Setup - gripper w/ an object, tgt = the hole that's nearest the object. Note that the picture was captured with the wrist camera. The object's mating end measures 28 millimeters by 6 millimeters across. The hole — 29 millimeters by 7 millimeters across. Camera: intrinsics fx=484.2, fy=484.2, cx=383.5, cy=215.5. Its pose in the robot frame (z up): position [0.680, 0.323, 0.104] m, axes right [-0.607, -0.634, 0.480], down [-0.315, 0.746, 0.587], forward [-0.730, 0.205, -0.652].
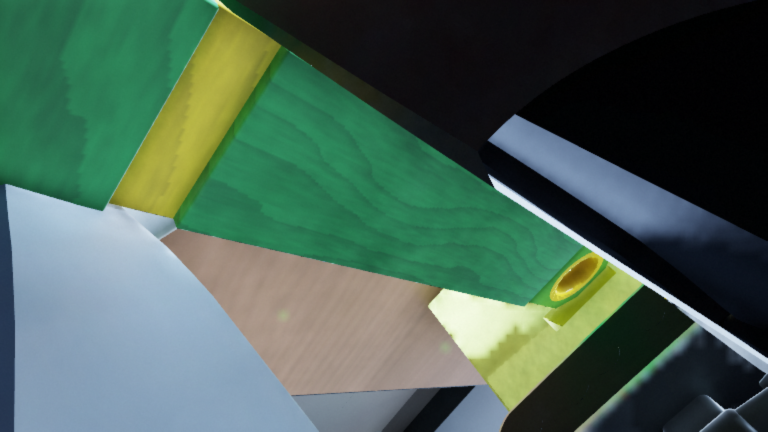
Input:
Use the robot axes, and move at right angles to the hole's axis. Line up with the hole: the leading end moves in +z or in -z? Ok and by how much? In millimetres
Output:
+z, 2.0 mm
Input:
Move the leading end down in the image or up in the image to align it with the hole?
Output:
Down
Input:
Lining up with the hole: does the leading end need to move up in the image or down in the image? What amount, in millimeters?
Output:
Down, 5.5 mm
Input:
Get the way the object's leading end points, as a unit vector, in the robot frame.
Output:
[-1.00, -0.08, -0.03]
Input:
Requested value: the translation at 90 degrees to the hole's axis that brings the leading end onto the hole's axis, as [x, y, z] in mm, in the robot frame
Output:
[0.0, 6.5, 2.0]
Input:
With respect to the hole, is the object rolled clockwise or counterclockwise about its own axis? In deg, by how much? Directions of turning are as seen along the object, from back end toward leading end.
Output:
Clockwise, 1.6 degrees
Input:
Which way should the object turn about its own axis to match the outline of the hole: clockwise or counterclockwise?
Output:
Counterclockwise
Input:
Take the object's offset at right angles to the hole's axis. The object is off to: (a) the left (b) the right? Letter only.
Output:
b
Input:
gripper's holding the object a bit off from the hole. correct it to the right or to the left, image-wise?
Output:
to the left
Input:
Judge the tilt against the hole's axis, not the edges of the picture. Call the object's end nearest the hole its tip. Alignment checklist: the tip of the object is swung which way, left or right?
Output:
right
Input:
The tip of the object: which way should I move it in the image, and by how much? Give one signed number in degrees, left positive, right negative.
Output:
2.8°
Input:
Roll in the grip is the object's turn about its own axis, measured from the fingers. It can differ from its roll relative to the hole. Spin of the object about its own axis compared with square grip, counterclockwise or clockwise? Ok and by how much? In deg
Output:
Clockwise, 1.3 degrees
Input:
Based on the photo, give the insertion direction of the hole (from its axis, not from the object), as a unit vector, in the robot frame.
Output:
[-1.00, 0.00, 0.00]
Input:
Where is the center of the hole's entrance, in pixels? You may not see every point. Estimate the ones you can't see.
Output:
[578, 295]
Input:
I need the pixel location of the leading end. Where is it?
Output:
[584, 276]
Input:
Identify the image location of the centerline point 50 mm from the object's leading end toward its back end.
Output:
[522, 250]
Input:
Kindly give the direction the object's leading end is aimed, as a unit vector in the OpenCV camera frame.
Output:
[0.64, 0.23, 0.73]
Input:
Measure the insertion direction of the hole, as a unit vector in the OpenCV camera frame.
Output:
[0.61, 0.31, 0.73]
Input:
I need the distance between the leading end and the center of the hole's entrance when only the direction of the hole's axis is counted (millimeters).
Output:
3.4 mm
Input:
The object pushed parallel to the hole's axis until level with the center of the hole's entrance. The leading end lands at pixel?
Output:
[587, 278]
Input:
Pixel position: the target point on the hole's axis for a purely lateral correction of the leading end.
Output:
[575, 293]
